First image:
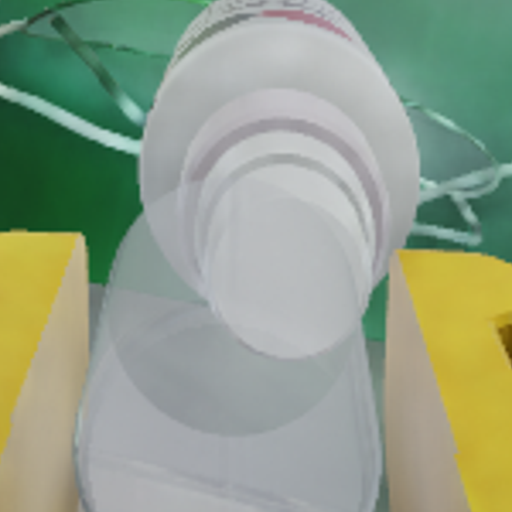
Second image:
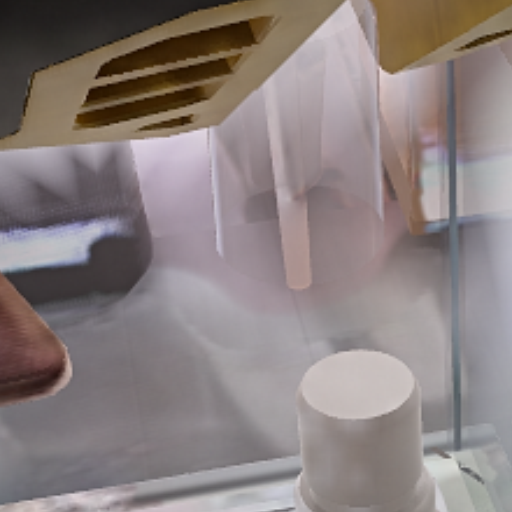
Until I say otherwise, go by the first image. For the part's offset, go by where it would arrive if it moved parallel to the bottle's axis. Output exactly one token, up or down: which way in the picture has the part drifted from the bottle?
up

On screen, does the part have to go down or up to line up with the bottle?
Down

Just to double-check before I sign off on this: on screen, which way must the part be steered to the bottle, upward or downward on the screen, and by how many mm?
Downward, 2 mm

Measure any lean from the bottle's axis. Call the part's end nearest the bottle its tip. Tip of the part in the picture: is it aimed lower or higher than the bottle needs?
higher

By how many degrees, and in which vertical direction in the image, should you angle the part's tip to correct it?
4° down

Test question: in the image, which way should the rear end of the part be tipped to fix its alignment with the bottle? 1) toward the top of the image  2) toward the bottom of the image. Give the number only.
1

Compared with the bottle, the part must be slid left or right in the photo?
Right

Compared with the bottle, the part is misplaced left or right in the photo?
Left

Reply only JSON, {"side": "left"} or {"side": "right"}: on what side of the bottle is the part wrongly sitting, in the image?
{"side": "left"}
